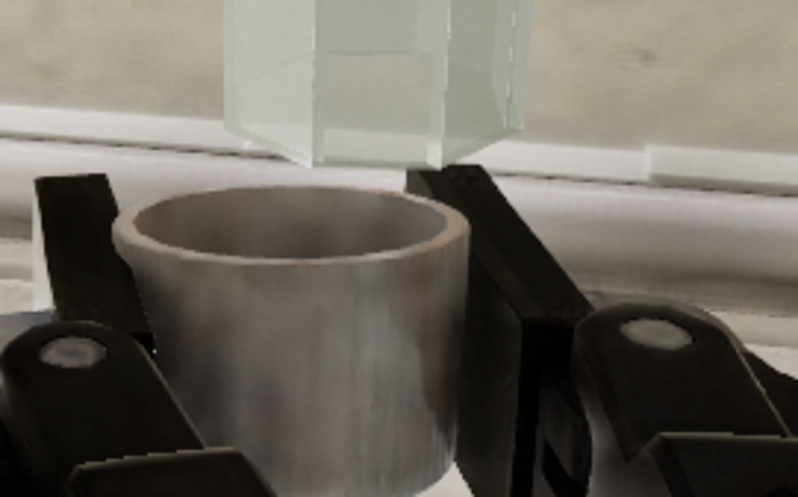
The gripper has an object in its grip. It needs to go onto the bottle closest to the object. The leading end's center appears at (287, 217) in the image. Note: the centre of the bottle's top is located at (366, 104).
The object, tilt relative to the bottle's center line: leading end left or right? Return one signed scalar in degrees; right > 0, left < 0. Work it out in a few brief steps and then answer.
Leading end at (287, 217)
20 mm back along its center line: (285, 423)
If it were straight, that would be at (285, 397)
The difference has a component of 1.8 px right
At about 10.65 px/mm, that's 1.8 / 10.65 = 0.2 mm
Its tail end leans asin(0.2 / 20) = 1° that way, so its leading end points left
=> -1
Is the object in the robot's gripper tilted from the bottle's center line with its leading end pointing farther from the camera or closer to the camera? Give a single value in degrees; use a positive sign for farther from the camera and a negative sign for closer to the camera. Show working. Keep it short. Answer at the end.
Leading end at (287, 217)
20 mm back along its center line: (285, 423)
If it were straight, that would be at (285, 397)
The difference has a component of 31.0 px closer to the camera
At about 6.06 px/mm, that's 31.0 / 6.06 = 5.1 mm
Its tail end leans asin(5.1 / 20) = 15° that way, so its leading end points farther from the camera
=> 15
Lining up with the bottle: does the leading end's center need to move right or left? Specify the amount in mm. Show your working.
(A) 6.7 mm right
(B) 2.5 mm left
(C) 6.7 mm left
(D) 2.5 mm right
Leading end at (287, 217), bottle at (366, 104)
Gap along the axis ≈ 10.6 mm
Pushed straight on, it lands at (289, 111)
Its miss has a component of 77.1 px left
Scale that way ≈ 11.55 px/mm
Offset = 77.1 / 11.55 = 6.7 mm
=> A
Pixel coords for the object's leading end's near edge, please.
(281, 263)
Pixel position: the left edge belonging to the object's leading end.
(112, 213)
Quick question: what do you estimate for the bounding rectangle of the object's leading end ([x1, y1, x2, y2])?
[112, 179, 469, 263]
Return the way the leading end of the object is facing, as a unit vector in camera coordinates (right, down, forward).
[-0.03, -0.97, -0.23]
